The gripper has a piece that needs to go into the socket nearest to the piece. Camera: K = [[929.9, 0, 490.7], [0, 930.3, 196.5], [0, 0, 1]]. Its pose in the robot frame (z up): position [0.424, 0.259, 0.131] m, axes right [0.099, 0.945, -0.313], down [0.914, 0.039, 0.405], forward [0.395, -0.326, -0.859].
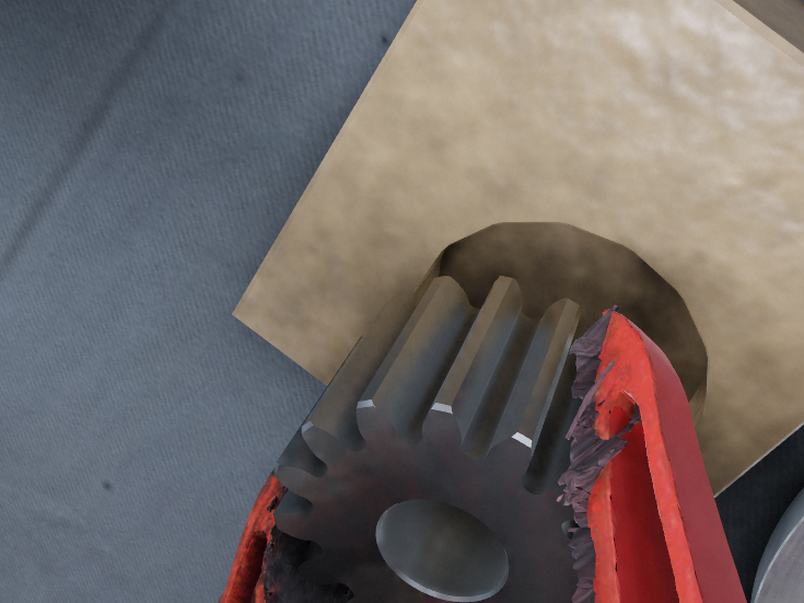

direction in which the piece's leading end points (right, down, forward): [0.28, -0.46, 0.84]
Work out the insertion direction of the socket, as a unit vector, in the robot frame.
[0.00, 0.00, -1.00]
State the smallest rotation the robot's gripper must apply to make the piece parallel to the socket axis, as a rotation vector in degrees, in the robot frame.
[2, -3, 0]
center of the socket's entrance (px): [551, 360]
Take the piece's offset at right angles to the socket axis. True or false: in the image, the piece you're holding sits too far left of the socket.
True
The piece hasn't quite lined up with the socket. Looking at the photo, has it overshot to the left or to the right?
It has overshot to the left.
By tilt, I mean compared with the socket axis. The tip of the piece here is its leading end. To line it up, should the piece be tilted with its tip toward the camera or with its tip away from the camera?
Tilt it 2° with its tip away from the camera.
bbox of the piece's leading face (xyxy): [357, 273, 657, 522]
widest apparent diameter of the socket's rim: 310 px
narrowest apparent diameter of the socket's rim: 248 px
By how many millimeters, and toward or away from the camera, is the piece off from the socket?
3 mm away from the camera.
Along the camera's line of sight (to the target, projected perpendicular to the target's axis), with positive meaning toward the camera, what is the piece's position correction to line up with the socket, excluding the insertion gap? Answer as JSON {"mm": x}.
{"mm": 3}
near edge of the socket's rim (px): [611, 238]
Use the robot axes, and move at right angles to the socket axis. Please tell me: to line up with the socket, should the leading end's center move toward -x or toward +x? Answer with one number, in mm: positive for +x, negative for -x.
-1
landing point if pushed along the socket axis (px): [522, 365]
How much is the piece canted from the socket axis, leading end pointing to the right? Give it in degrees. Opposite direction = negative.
-3
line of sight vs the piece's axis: 43°
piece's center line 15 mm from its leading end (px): [468, 485]
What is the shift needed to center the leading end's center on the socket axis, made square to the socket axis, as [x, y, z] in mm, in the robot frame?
[-1.3, 4.4, 0.0]
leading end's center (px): [501, 405]
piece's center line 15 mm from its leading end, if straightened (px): [464, 479]
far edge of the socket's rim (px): [500, 462]
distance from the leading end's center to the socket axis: 5 mm
